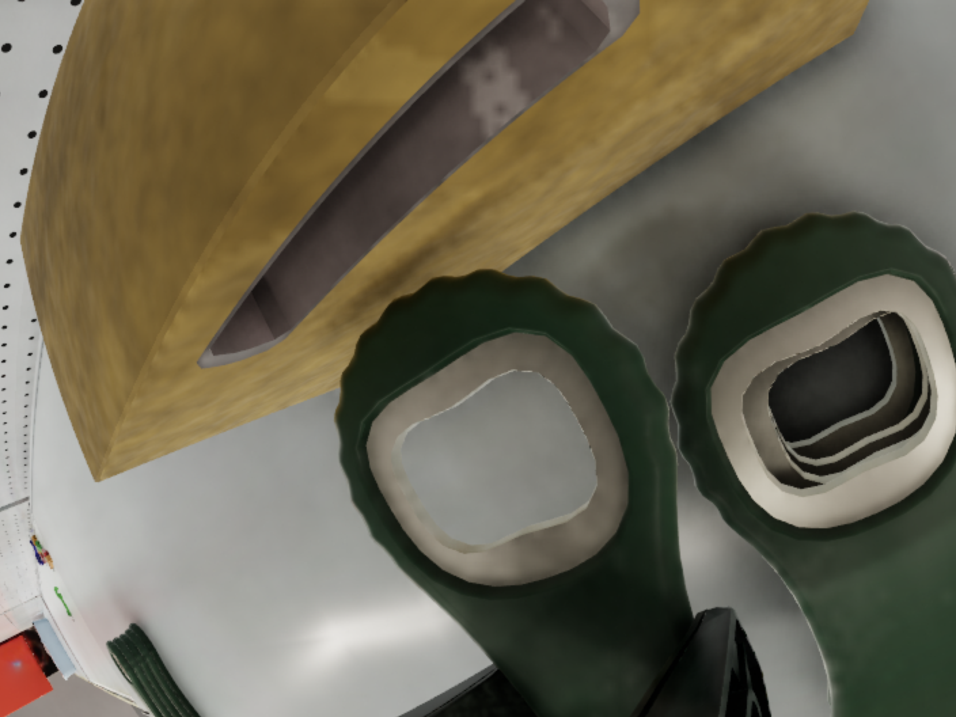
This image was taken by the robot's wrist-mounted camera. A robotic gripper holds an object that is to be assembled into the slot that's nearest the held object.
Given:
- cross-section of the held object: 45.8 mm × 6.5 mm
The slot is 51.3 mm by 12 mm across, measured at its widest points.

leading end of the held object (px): (394, 300)
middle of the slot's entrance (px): (368, 208)
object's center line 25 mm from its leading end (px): (495, 472)
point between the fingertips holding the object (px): (615, 671)
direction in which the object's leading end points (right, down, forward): [-0.51, -0.86, 0.07]
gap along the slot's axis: 2.8 mm
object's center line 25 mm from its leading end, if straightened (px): (494, 472)
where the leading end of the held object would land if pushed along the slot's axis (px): (384, 283)
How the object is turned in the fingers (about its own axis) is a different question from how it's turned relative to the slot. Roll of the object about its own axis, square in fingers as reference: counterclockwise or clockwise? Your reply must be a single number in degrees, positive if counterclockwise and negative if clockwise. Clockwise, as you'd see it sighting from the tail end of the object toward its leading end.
-4.8
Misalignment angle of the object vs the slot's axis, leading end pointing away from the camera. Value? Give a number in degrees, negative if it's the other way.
+1.5
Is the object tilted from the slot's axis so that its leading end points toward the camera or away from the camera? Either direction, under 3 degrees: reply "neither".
neither
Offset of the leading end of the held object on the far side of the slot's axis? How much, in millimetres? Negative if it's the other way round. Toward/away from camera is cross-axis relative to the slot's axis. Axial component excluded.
+21.9
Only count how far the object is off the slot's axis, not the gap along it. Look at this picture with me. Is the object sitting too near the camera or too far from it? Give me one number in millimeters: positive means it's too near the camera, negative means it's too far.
-21.9 mm
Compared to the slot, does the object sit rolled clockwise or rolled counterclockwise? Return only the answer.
clockwise
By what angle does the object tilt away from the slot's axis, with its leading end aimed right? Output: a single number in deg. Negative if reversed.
-0.4
